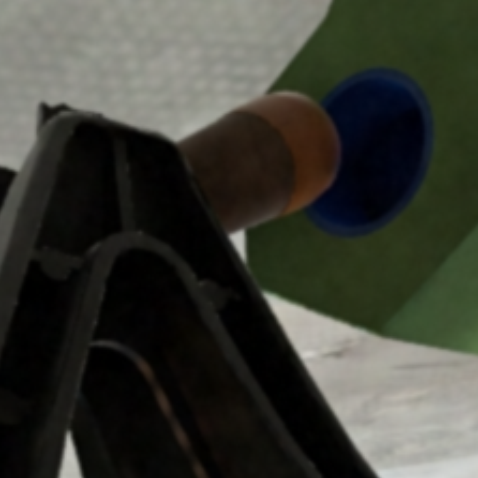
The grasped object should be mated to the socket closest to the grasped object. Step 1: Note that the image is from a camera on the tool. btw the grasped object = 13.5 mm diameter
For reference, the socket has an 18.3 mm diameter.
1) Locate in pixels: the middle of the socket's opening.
(361, 151)

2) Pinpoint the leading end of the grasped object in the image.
(301, 141)

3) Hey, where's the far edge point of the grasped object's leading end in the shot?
(258, 131)

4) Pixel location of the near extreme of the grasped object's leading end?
(346, 151)

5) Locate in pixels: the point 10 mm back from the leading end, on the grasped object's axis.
(250, 166)

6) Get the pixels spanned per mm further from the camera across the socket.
6.2

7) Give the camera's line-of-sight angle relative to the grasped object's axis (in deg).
37.3

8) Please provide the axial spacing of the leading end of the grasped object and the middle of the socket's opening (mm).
7.9

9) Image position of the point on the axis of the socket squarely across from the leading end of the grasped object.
(318, 134)

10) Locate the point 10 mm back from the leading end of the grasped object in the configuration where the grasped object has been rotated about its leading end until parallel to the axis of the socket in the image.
(240, 118)

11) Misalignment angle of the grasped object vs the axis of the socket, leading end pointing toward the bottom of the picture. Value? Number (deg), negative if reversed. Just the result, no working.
-26.5

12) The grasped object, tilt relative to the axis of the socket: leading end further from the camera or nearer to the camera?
Further

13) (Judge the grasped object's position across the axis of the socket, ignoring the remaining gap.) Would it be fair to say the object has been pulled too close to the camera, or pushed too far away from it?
pushed

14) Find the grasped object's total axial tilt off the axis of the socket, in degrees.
32.0
